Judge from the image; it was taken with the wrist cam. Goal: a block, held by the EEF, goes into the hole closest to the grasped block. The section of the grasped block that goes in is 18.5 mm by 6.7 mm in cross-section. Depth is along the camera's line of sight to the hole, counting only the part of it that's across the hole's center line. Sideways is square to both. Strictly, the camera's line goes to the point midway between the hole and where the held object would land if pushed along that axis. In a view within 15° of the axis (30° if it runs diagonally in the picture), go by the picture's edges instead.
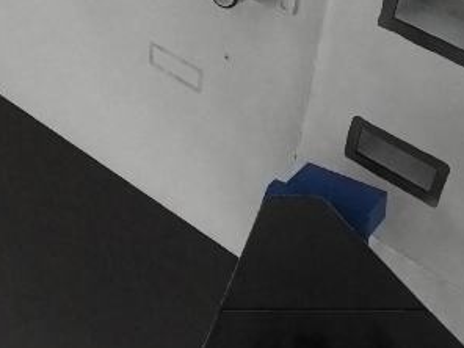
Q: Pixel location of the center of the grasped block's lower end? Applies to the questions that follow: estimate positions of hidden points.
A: (346, 189)

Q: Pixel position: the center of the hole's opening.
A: (394, 160)

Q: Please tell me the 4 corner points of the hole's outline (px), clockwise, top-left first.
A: (361, 127), (437, 169), (427, 194), (354, 152)

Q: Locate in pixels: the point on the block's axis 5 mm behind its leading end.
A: (333, 202)

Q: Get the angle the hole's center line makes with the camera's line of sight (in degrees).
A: 42

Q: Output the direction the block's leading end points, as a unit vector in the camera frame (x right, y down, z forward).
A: [0.51, -0.45, 0.73]

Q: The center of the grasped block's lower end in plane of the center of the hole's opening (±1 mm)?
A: No

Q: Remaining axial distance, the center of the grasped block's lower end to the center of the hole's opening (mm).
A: 16.0 mm

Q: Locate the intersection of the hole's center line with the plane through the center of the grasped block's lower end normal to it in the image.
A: (356, 198)

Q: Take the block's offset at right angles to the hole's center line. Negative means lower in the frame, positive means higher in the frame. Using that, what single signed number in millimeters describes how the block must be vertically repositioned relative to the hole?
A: -2.9 mm

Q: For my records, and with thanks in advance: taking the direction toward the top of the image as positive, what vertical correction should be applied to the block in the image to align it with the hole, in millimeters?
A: -2.9 mm

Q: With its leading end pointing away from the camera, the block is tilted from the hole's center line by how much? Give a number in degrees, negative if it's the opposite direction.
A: 0

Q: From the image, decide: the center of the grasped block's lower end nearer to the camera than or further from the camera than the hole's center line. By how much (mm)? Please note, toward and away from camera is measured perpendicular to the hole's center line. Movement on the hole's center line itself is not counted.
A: 0.3 mm further

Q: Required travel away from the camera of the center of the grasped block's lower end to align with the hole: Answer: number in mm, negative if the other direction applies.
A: -0.3

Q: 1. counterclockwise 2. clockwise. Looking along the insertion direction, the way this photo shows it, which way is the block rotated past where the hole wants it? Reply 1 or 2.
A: 1

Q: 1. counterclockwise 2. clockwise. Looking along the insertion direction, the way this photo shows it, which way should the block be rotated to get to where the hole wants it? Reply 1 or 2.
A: 2

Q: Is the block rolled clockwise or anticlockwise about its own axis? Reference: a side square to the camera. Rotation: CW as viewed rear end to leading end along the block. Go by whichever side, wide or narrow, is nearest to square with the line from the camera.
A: Anticlockwise
